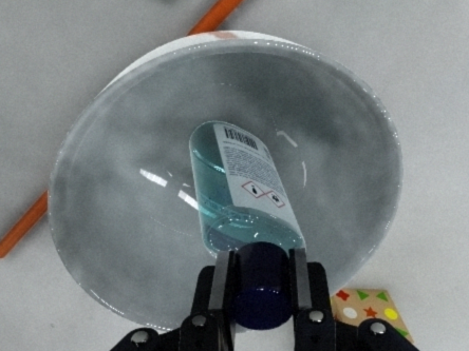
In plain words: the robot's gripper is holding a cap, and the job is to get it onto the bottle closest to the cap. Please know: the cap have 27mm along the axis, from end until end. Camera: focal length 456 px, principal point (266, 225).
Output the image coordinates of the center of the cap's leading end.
(261, 262)
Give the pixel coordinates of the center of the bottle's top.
(259, 253)
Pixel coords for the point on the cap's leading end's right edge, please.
(289, 258)
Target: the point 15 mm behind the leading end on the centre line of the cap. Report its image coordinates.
(261, 288)
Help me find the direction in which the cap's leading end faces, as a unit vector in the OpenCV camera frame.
[-0.01, -0.64, 0.77]
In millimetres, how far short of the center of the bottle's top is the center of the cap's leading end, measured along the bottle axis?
5 mm
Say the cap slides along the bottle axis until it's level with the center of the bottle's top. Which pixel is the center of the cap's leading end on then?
(258, 254)
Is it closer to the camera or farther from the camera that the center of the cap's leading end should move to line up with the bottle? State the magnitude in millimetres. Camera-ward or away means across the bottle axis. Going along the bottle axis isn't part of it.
0 mm
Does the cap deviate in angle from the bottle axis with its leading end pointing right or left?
Right
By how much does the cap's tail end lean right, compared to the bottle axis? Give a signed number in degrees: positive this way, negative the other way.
-11
